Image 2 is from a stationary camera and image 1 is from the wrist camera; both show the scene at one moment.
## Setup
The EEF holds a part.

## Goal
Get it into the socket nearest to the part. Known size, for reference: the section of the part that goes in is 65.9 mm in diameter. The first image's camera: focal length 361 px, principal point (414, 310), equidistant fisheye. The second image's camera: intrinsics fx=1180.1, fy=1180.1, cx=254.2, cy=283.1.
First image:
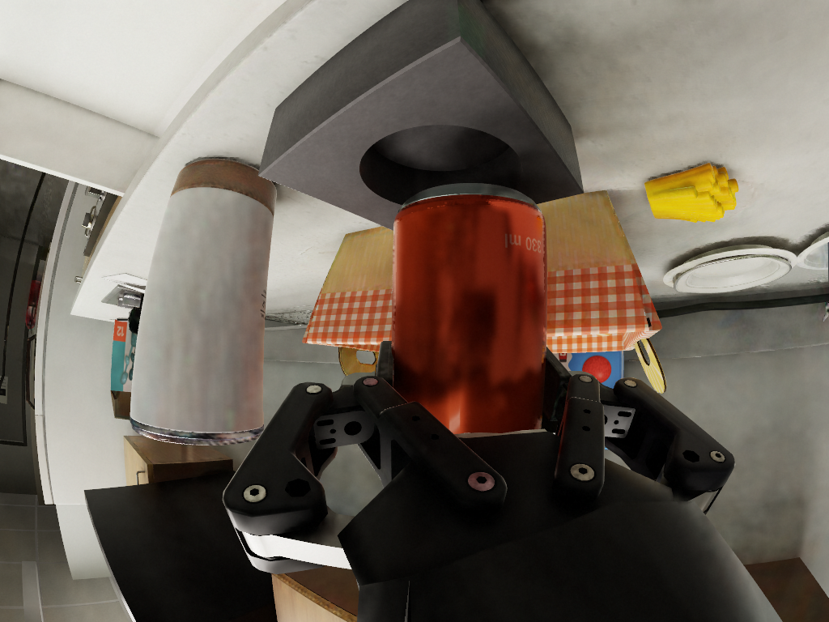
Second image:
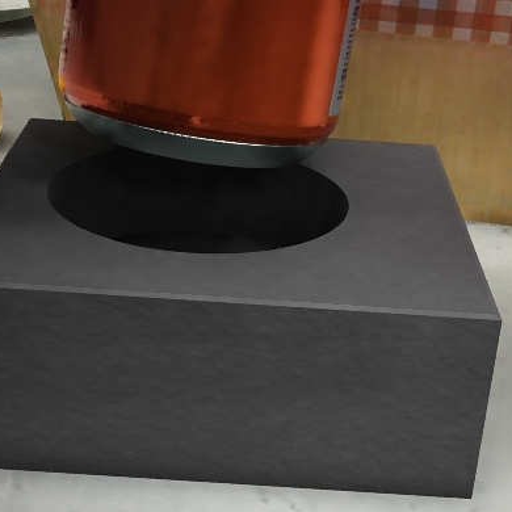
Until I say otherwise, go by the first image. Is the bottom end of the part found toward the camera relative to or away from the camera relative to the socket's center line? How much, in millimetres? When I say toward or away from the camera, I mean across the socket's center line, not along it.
Away, 12.5 mm

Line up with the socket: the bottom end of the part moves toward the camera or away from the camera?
Toward

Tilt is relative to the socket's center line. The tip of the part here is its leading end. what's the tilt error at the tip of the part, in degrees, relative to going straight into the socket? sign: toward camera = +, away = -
+10°

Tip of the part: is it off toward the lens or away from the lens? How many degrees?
Toward the lens, 10°

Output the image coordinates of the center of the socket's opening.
(440, 175)

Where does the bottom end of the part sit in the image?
(469, 202)

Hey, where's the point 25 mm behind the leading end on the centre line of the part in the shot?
(470, 258)

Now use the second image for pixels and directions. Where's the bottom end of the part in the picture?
(192, 140)

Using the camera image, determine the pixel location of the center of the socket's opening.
(199, 193)

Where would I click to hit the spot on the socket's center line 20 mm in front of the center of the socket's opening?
(203, 107)

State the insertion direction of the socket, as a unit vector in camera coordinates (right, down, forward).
[-0.06, 0.90, 0.42]

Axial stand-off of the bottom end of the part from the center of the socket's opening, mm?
6.5 mm

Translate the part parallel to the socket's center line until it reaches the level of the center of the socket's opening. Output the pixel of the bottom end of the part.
(191, 167)

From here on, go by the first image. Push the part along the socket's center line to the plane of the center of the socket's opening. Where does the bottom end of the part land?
(469, 189)

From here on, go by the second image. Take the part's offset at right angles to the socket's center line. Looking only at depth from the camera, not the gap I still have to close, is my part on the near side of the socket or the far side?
It's on the far side.

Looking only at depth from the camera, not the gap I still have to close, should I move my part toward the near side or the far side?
Toward the near side.
